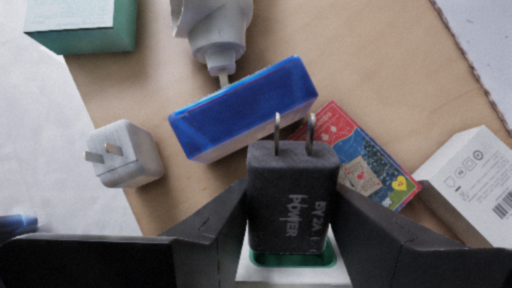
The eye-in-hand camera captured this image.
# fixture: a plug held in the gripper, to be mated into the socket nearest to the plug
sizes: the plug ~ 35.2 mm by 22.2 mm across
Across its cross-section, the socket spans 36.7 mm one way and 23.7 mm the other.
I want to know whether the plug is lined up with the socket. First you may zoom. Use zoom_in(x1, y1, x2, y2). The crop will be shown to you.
zoom_in(150, 18, 420, 288)
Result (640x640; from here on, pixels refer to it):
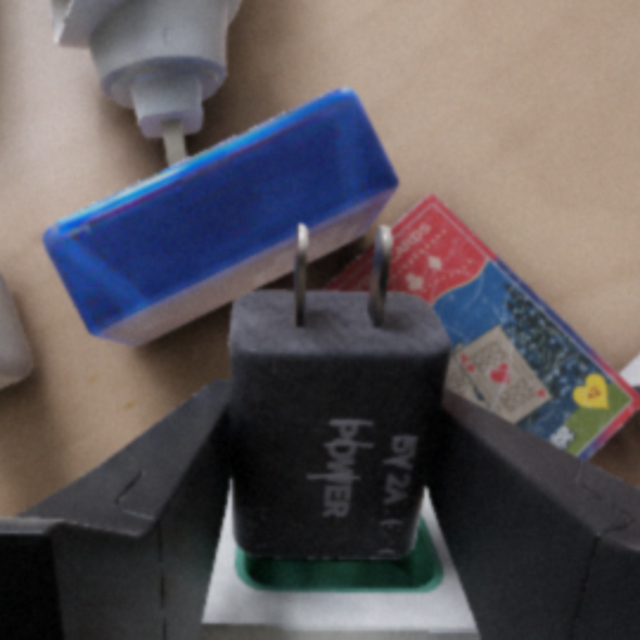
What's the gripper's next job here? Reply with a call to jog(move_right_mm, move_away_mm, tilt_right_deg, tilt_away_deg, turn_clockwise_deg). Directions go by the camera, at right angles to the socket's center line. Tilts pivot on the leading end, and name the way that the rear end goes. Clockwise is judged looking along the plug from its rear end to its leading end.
jog(3.0, -0.9, -2, 8, 1)
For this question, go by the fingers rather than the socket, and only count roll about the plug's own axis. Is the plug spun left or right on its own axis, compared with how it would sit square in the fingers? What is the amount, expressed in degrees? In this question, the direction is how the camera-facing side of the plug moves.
Right, 0.9 degrees
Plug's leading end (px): (320, 515)
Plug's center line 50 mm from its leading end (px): (338, 294)
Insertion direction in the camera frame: [0.01, 0.95, 0.31]
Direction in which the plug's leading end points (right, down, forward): [0.00, 0.89, 0.45]
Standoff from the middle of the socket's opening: 5.3 mm
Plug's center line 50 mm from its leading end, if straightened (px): (327, 278)
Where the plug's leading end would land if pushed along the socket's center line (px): (319, 536)
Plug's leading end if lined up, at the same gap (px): (335, 519)
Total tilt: 8.4 degrees
